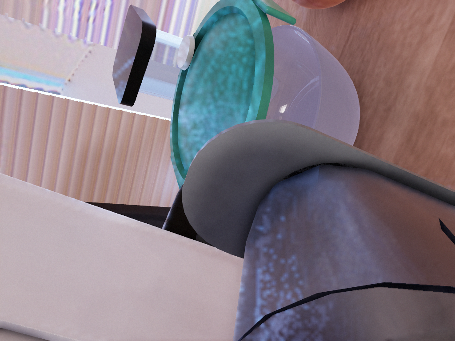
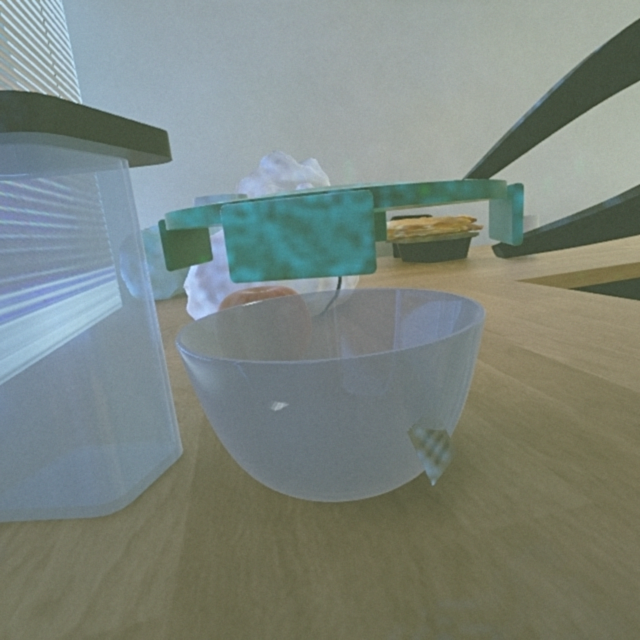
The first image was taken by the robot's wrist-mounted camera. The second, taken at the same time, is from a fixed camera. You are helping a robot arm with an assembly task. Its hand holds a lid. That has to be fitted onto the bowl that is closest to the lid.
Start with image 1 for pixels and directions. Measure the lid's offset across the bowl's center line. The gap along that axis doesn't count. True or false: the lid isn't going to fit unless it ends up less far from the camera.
False
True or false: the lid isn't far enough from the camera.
True
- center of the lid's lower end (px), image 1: (233, 106)
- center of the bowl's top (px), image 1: (257, 112)
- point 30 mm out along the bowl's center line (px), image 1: (226, 103)
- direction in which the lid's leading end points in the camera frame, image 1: [0.86, 0.11, 0.50]
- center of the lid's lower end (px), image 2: (336, 255)
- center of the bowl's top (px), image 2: (327, 313)
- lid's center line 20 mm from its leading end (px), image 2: (332, 210)
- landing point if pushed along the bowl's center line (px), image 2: (341, 311)
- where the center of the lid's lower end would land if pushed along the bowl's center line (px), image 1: (261, 113)
